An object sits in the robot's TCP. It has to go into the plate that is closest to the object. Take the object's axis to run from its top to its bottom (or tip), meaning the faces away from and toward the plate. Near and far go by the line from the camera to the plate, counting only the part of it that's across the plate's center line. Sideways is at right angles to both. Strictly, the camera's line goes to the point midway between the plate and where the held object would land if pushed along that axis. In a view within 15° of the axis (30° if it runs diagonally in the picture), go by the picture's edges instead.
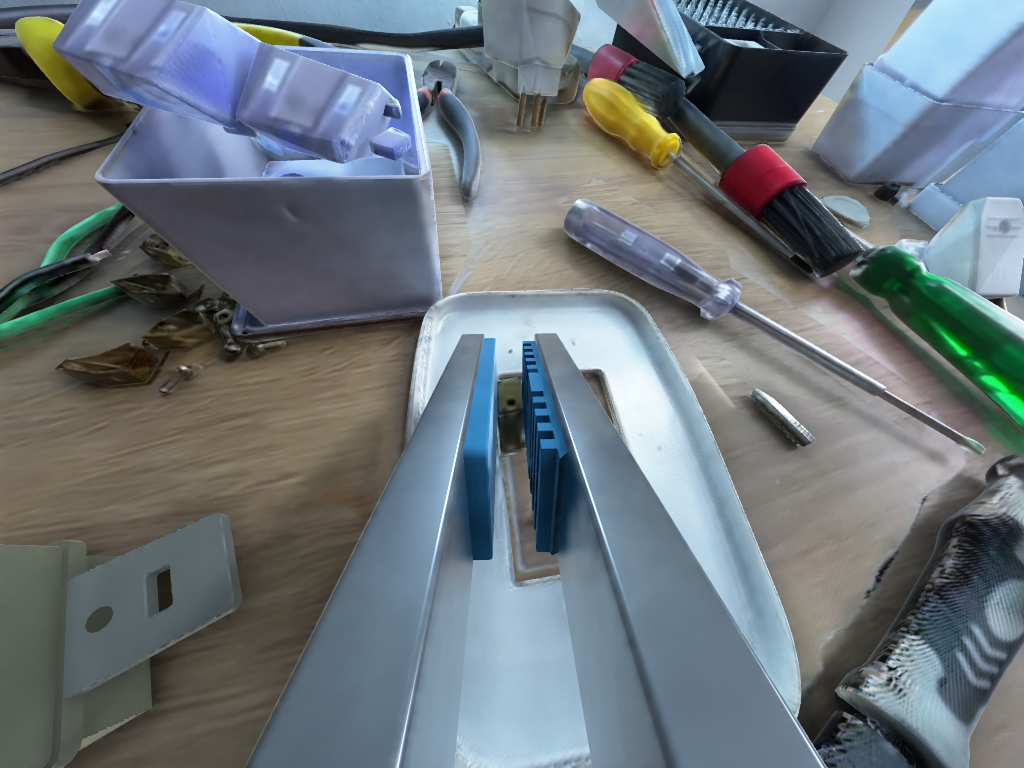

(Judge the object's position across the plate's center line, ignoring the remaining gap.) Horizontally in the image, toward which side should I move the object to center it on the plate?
The right.

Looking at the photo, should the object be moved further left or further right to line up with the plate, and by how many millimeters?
Further right, 19.9 mm
